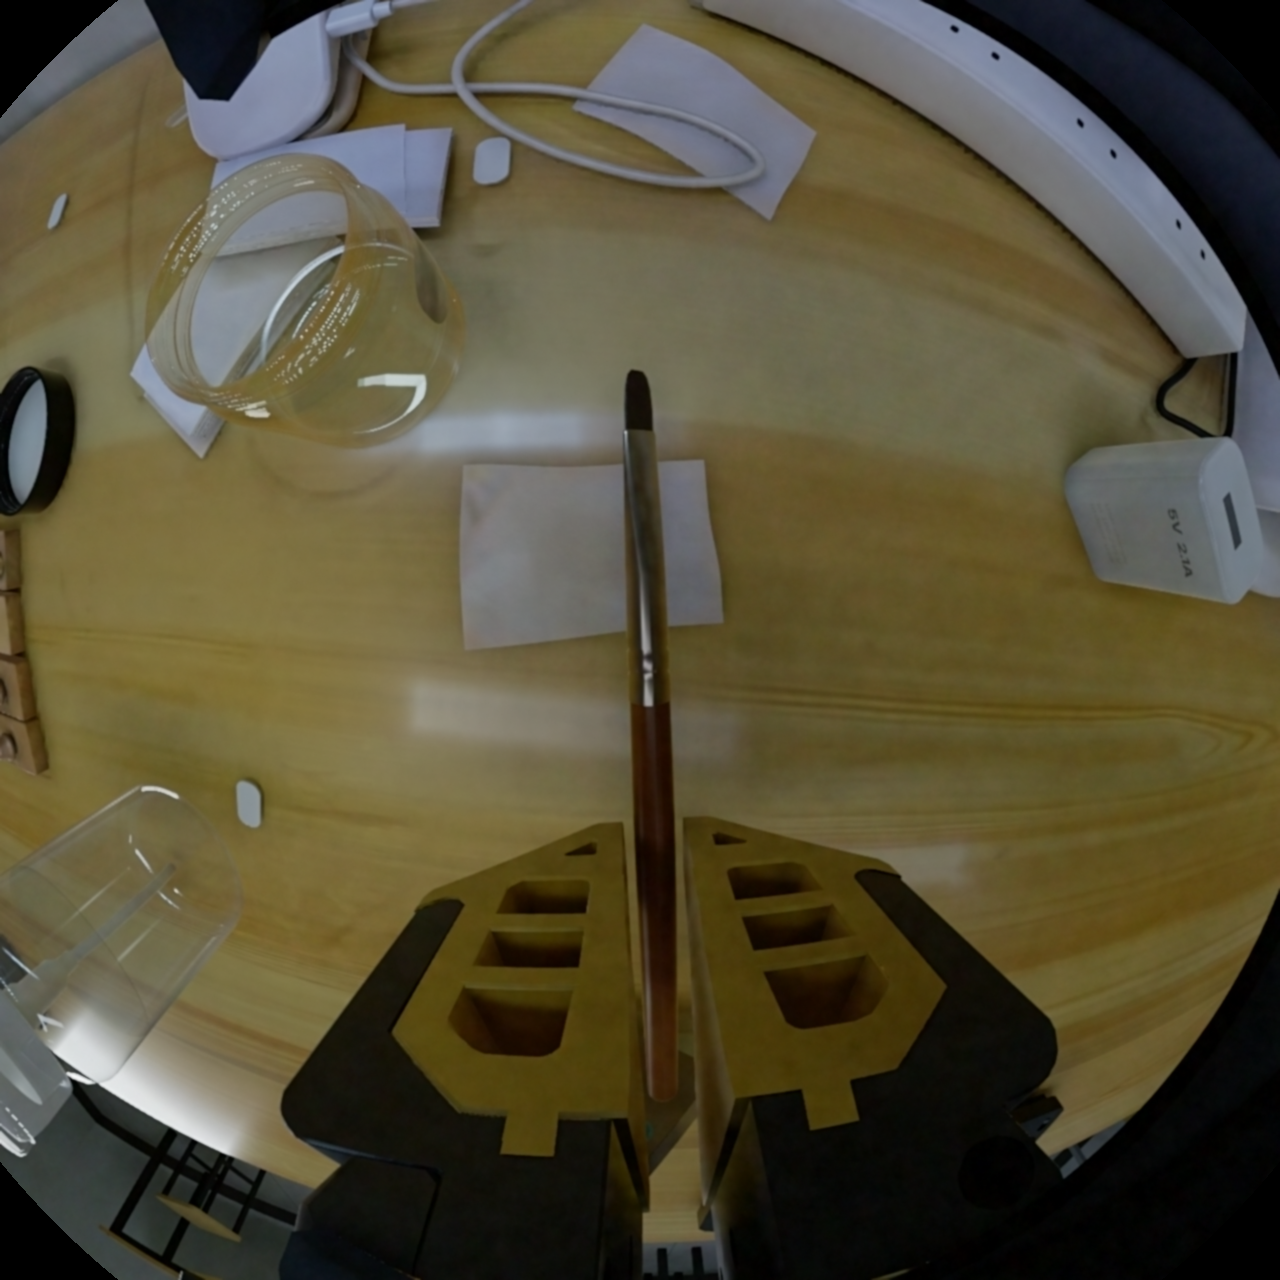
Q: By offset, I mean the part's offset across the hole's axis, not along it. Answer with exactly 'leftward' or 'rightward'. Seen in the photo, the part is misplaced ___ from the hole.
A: rightward
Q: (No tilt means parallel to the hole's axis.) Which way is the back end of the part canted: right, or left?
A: It's canted left.
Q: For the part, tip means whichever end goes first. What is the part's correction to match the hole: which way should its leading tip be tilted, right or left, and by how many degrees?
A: Left, 8 degrees
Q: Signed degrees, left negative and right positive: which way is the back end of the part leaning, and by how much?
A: -8°
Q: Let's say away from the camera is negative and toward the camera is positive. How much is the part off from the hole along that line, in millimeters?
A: -3 mm
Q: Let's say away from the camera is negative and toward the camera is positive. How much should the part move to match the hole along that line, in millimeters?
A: +3 mm
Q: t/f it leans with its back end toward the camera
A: true
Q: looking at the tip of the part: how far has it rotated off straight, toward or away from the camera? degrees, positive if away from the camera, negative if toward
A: +5°
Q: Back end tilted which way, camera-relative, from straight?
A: Toward the camera.
